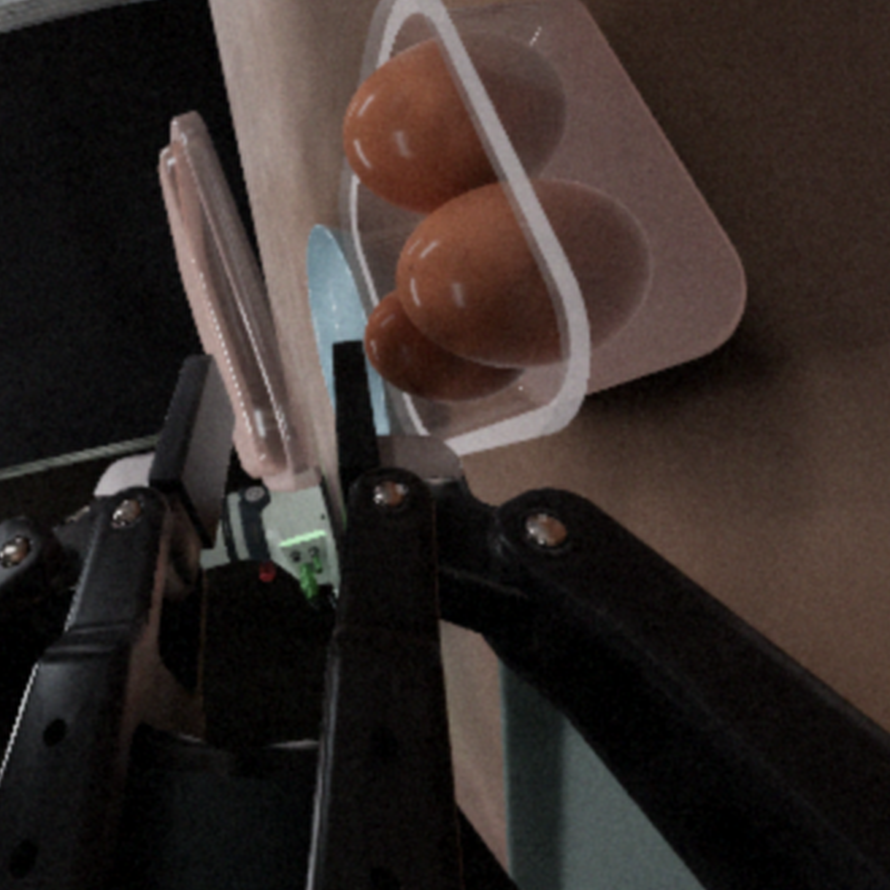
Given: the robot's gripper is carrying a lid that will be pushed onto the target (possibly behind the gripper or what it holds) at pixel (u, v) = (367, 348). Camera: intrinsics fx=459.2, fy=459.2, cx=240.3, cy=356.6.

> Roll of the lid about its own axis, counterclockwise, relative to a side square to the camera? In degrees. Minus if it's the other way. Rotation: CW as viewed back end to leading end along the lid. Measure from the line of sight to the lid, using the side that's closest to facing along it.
18
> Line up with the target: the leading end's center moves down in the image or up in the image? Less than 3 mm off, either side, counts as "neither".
Down
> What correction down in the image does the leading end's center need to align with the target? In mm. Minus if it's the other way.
14.8
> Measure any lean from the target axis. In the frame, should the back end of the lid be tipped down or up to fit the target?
up
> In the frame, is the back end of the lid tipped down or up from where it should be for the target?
down
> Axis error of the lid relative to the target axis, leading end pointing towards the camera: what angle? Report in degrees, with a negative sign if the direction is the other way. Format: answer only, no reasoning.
-8
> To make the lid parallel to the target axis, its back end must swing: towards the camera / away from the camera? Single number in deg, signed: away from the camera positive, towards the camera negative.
8
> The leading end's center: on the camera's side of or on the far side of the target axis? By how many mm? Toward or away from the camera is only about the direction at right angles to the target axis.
Unclear from this view: somewhere between 2.0 mm to the camera's side and 11.0 mm to the far side. A closer look or another angle would help.
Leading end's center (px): (243, 327)
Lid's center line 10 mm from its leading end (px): (213, 336)
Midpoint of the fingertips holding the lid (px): (279, 384)
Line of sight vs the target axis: 76°
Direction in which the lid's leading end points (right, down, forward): [0.95, -0.29, 0.11]
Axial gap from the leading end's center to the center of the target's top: 35.2 mm
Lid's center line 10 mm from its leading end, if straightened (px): (213, 334)
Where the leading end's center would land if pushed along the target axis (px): (351, 303)
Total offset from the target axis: 16.9 mm
